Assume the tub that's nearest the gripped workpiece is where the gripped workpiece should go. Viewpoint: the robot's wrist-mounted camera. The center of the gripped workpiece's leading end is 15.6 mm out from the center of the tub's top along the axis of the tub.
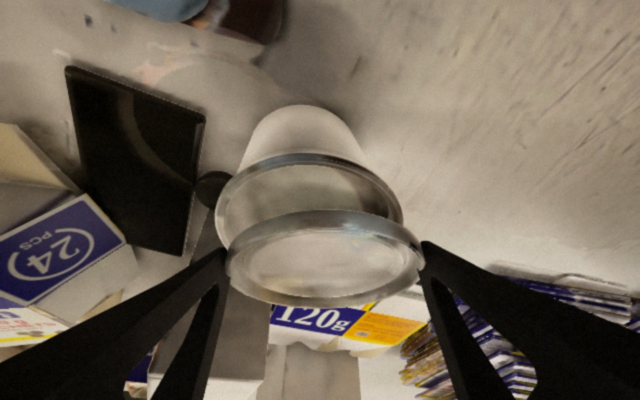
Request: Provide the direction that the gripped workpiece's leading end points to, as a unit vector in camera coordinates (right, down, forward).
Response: [-0.02, -0.79, 0.62]

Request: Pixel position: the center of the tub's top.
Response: (309, 235)

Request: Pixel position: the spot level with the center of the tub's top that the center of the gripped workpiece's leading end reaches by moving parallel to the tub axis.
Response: (324, 236)

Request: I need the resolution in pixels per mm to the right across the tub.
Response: 2.0

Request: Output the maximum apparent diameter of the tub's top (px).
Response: 190 px

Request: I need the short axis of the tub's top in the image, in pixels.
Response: 128 px

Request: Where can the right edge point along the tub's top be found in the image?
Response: (402, 237)

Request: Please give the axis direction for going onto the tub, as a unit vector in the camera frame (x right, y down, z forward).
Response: [0.01, -0.66, 0.75]

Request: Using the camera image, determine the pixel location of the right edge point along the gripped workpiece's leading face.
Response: (416, 262)

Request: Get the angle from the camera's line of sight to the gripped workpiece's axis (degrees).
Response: 65°

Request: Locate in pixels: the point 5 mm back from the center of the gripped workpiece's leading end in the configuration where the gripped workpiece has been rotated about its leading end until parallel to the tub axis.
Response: (324, 272)

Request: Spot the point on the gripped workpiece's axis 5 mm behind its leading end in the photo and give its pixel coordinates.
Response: (324, 273)

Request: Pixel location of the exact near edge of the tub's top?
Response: (309, 155)

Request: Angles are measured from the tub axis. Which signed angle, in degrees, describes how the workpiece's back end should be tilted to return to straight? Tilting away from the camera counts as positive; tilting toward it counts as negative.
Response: -10°

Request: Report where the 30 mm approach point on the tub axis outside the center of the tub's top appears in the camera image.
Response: (306, 290)

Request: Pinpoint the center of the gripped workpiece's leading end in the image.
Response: (324, 263)

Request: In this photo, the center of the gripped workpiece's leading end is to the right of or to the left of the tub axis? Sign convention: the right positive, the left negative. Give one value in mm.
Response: +7.5

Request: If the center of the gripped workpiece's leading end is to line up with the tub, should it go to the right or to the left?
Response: Left

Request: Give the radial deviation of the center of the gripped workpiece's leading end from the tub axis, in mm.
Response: 7.5 mm
